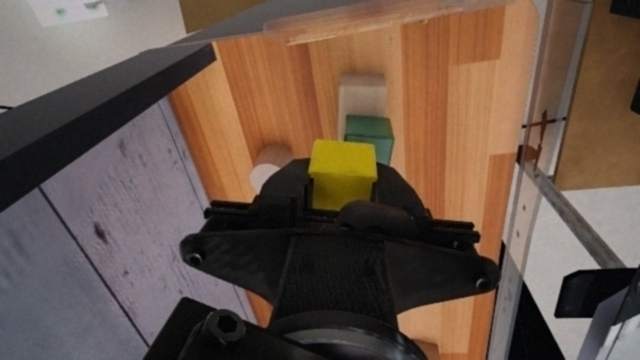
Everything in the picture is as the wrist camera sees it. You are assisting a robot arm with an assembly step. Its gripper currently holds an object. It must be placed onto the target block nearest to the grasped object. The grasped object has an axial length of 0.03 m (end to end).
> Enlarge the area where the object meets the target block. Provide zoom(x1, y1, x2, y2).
zoom(240, 40, 430, 230)
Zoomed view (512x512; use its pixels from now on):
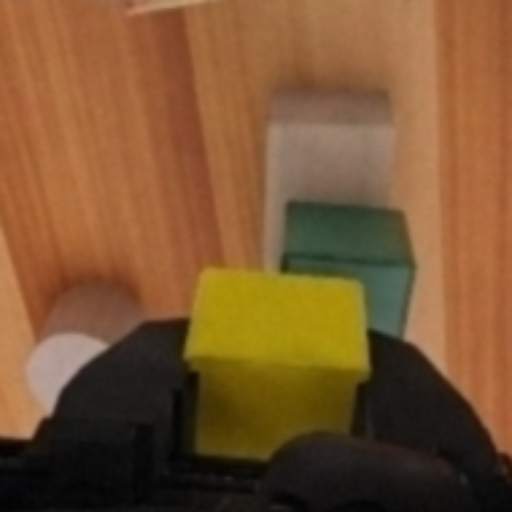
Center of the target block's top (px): (341, 318)
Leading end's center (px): (275, 338)
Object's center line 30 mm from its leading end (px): (269, 434)
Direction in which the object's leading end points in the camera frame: [0.08, -0.55, 0.83]
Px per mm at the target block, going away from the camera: 4.1
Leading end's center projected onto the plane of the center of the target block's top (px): (279, 277)
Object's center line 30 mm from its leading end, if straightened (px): (268, 431)
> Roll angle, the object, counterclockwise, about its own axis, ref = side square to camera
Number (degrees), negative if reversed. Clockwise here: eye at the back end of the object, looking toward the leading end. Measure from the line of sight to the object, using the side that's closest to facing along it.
-2
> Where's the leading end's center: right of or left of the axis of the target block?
Left
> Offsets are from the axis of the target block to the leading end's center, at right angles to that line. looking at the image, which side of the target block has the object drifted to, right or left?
left
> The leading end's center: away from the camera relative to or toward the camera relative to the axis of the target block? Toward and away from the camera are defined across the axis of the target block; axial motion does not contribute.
Toward
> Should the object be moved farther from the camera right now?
Yes
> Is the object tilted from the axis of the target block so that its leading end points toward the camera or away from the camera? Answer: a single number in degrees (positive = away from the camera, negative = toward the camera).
-1
